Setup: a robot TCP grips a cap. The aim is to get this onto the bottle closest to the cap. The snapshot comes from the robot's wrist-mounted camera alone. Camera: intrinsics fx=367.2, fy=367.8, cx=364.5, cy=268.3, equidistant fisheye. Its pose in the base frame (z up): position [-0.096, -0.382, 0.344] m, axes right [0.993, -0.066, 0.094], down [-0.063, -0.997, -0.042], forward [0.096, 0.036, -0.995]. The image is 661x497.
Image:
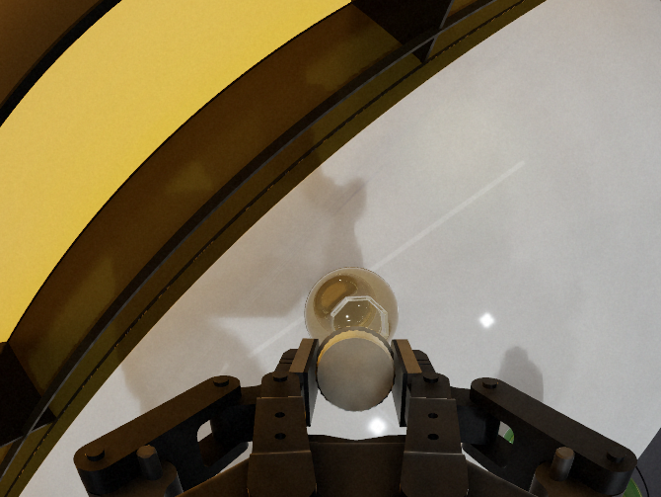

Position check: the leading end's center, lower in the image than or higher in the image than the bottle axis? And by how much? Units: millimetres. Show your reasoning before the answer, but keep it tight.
Leading end at (354, 365), bottle at (360, 325)
Gap along the axis ≈ 9.3 mm
Pushed straight on, it lands at (353, 360)
Its miss has a component of 35.0 px toward the bottom of the picture
Scale that way ≈ 2.27 px/mm
Offset = 35.0 / 2.27 = 15.4 mm
Answer: Lower, 15.4 mm
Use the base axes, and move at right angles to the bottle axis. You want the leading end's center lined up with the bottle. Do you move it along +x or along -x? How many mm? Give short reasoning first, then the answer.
Move right ≈ 2.9 mm, along [1.00, -0.07, 0.00]
Move toward the bottom of the picture ≈ -15.4 mm, along [-0.07, -1.00, 0.00]
x: 2.9 × 1.0 + -15.4 × -0.07 = 4.0 mm
Answer: +x, 4.0 mm
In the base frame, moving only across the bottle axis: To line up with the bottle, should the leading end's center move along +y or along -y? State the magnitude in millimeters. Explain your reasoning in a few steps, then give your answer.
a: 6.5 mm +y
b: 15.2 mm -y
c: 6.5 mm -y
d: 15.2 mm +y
Move right ≈ 2.9 mm, along [1.00, -0.07, 0.00]
Move toward the bottom of the picture ≈ -15.4 mm, along [-0.07, -1.00, 0.00]
y: 2.9 × -0.07 + -15.4 × -1.0 = 15.2 mm
Answer: d
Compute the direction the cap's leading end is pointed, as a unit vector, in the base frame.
[0.06, 0.00, -1.00]
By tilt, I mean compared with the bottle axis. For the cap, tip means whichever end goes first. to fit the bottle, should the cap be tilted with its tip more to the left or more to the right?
left
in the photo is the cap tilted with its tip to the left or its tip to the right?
right
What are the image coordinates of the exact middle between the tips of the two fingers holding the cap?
(354, 365)
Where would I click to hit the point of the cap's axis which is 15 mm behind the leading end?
(355, 374)
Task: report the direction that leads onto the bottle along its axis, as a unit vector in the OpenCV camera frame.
[-0.09, 0.04, 0.99]
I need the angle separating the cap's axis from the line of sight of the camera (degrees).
13°
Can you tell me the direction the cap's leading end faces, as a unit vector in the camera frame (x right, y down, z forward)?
[-0.03, 0.04, 1.00]
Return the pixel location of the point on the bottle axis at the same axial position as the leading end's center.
(361, 328)
